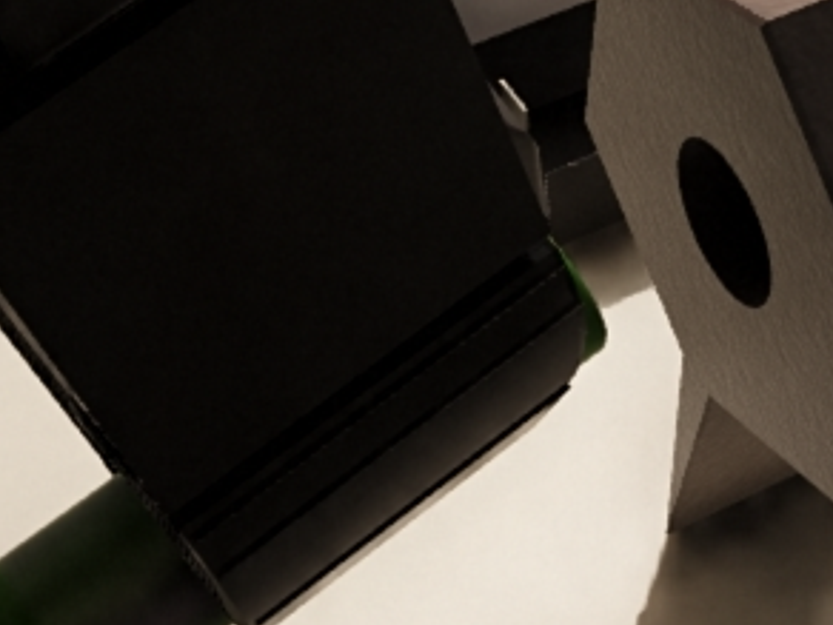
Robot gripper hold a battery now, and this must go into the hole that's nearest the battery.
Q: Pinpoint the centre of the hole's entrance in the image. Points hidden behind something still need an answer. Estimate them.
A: (723, 223)

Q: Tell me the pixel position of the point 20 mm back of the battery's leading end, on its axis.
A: (347, 424)

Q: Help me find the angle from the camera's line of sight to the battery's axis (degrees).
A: 79°

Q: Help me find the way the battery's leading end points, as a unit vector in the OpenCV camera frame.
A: [0.77, -0.59, 0.25]

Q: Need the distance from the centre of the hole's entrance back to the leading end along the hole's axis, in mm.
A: 15 mm

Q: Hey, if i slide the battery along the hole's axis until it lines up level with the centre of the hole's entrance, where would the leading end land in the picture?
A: (730, 197)

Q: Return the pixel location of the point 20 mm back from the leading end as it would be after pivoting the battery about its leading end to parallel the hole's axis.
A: (320, 369)

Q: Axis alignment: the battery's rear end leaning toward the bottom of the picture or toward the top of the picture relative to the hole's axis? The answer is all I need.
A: Down

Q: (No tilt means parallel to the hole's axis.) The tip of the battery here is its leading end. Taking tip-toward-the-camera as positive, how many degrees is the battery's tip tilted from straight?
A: 6 degrees

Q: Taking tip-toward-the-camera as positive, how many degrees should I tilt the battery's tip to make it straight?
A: -6 degrees

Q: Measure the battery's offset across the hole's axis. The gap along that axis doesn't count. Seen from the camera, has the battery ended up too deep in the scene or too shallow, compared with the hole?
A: Too shallow

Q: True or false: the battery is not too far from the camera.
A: True
